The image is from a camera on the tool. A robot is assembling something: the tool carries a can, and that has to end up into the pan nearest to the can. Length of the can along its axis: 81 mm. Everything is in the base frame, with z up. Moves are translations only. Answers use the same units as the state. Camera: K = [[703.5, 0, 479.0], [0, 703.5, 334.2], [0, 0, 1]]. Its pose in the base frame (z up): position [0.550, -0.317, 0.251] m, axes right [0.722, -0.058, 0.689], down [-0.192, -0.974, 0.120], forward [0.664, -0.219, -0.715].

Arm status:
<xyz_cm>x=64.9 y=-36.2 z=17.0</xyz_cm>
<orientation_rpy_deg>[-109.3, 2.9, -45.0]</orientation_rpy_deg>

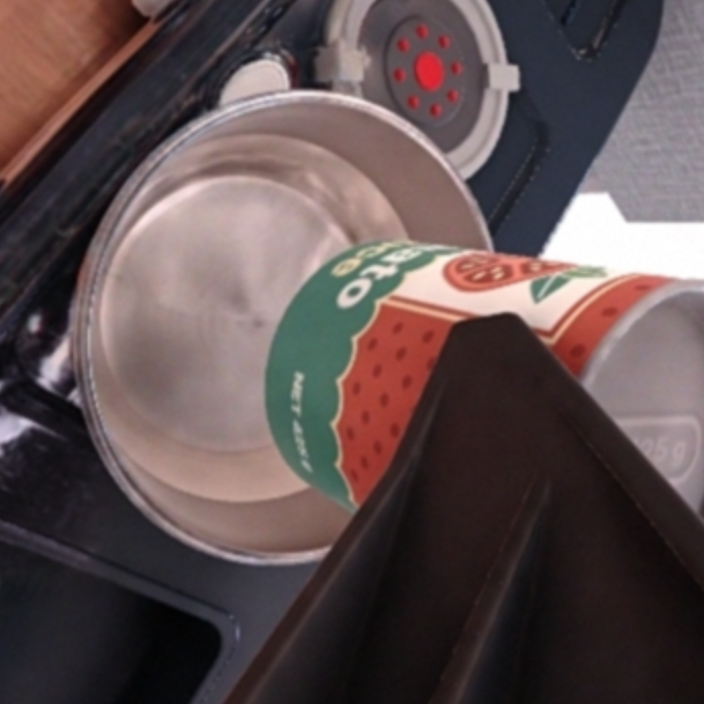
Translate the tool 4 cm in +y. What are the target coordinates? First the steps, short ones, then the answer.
Now at x=64.9 y=-36.2 z=17.0
Move by x=0.0 y=4.0 z=0.0
x: 64.9 + 0.0 = 64.9
y: -36.2 + 4.0 = -32.2
z: 17.0 + 0.0 = 17.0
Final answer: x=64.9 y=-32.2 z=17.0
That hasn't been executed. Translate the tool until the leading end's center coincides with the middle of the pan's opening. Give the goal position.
x=64.4 y=-35.3 z=15.8
